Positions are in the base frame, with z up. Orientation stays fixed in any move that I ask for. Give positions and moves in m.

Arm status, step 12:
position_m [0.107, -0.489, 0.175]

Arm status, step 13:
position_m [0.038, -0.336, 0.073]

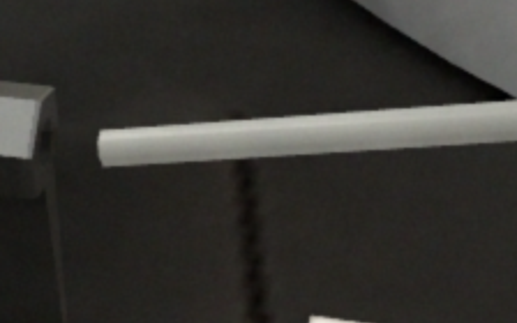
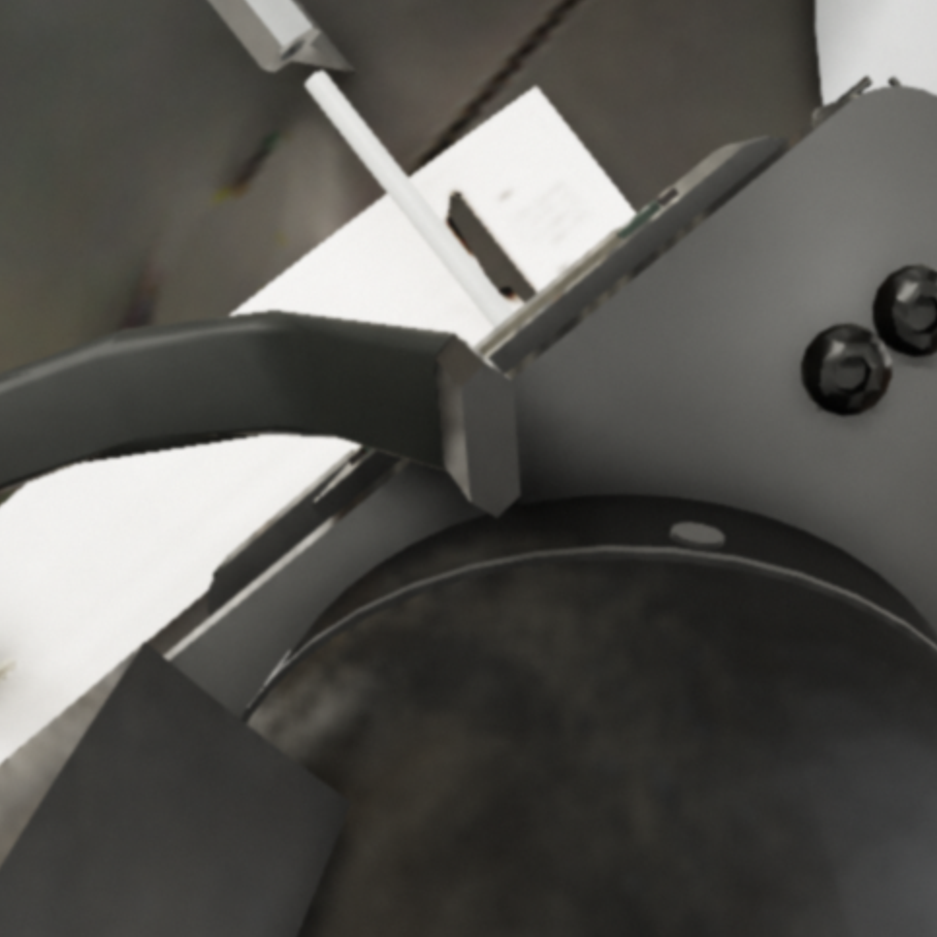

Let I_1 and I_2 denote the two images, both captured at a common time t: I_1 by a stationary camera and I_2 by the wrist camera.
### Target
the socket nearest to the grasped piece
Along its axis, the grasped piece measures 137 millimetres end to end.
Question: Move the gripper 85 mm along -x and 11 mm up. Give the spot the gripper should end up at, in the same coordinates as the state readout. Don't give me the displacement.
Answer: [-0.047, -0.336, 0.084]
